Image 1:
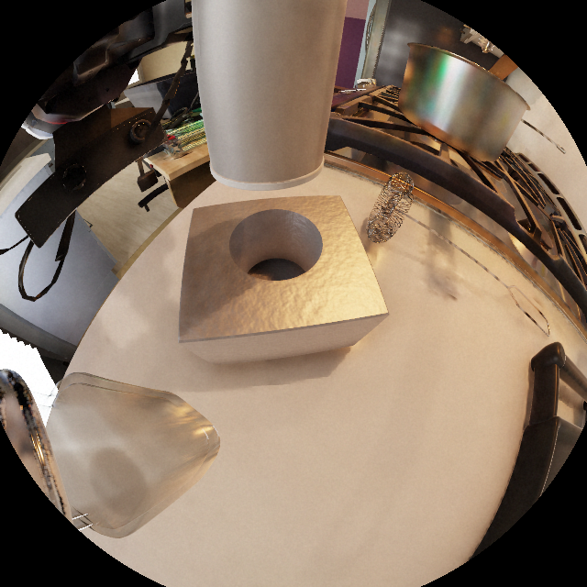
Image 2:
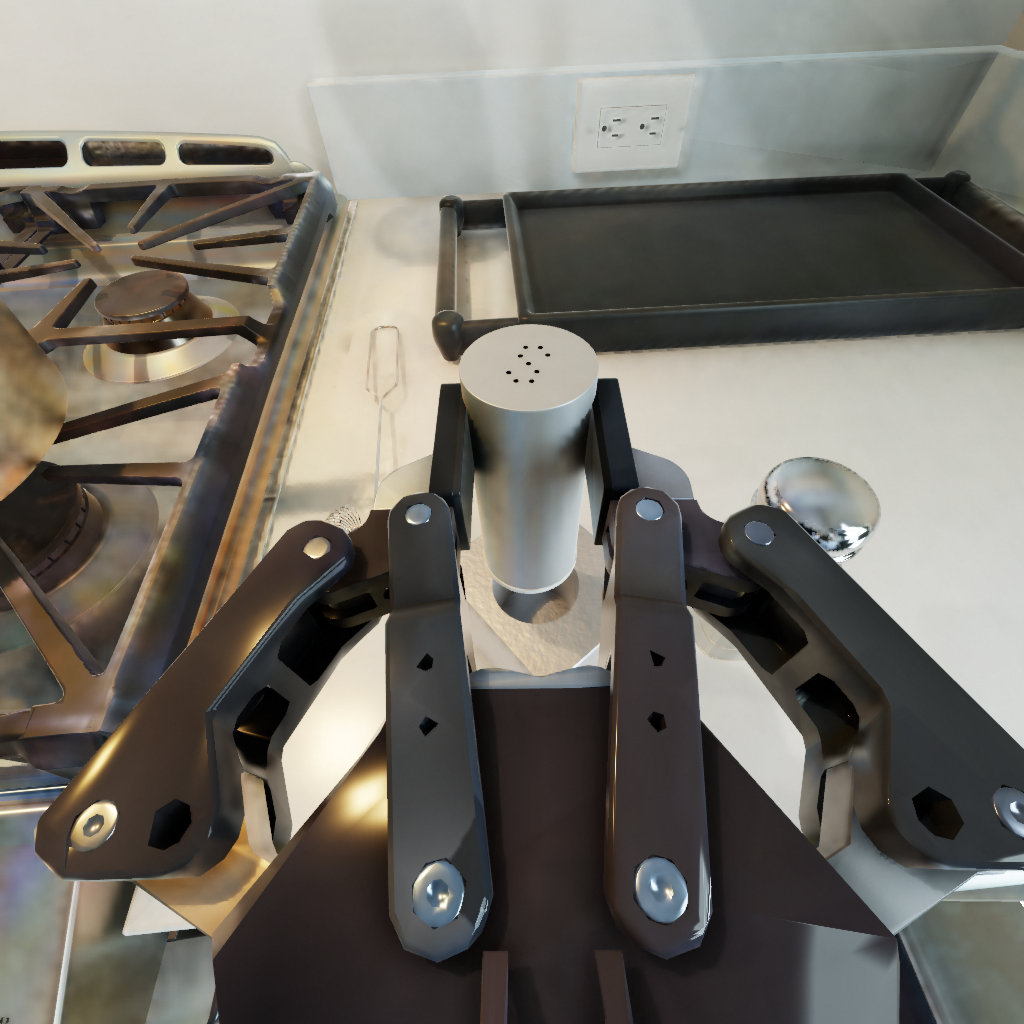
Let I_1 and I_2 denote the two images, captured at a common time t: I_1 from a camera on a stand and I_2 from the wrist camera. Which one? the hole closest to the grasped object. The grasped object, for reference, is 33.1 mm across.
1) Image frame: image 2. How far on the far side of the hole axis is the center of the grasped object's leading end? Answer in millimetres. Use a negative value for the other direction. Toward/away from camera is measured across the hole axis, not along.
-5.0

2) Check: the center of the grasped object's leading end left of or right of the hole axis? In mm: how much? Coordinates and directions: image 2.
2.4 mm left

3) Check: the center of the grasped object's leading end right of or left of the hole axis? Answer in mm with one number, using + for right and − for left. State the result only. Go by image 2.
-2.4

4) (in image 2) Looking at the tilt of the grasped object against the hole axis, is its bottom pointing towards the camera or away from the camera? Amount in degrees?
0°

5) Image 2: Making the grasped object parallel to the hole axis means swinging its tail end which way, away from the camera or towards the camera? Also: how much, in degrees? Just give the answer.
0°

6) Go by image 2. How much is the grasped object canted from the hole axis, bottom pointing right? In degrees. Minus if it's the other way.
1

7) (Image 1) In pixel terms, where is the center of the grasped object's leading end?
(266, 160)

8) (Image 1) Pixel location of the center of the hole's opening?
(275, 239)

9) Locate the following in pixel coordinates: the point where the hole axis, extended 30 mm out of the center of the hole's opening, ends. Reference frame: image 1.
(275, 170)

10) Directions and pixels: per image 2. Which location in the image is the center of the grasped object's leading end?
(529, 552)

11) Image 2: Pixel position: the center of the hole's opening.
(535, 583)

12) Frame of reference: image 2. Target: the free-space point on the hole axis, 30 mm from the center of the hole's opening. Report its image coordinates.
(536, 542)

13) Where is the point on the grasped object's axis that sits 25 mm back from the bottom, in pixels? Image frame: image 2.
(529, 510)

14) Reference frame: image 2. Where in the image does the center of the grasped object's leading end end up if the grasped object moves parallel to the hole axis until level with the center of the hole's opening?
(529, 594)

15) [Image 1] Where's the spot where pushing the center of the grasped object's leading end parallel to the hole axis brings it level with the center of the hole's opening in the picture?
(269, 230)
